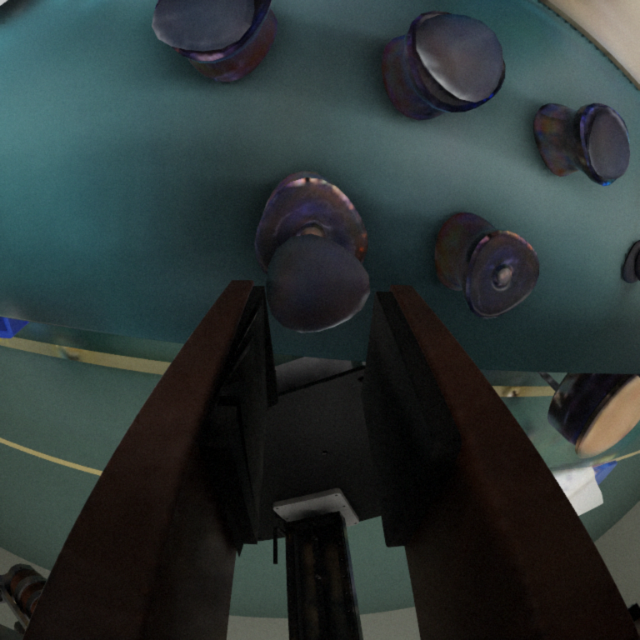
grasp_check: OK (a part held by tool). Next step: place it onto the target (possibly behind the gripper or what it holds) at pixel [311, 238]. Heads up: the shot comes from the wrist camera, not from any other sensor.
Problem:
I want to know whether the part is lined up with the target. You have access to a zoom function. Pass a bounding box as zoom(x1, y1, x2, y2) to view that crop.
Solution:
zoom(200, 130, 460, 390)
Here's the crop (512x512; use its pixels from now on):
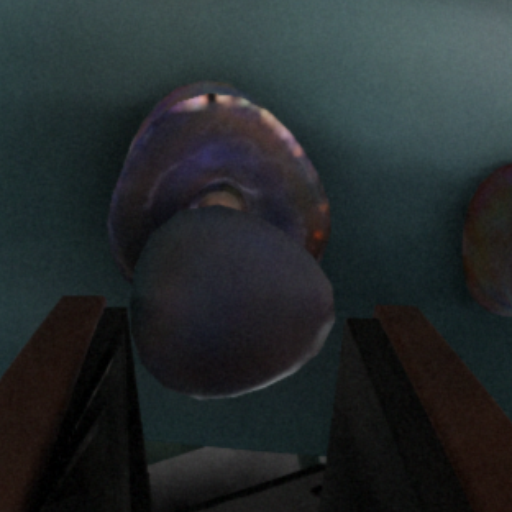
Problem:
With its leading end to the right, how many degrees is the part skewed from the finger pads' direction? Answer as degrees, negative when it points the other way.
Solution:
0
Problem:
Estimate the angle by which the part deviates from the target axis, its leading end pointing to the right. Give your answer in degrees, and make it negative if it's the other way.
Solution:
3
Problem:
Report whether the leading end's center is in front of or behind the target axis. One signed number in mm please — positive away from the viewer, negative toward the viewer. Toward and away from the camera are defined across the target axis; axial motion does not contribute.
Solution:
7.8
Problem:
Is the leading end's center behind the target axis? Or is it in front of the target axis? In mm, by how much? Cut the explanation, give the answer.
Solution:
Behind, 7.8 mm
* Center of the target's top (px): (218, 213)
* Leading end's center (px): (226, 305)
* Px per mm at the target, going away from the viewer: 9.5
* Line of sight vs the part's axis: 21°
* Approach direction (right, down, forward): [-0.08, -0.47, 0.88]
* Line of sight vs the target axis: 15°
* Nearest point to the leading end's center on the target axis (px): (222, 228)
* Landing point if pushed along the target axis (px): (223, 285)
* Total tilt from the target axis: 3°
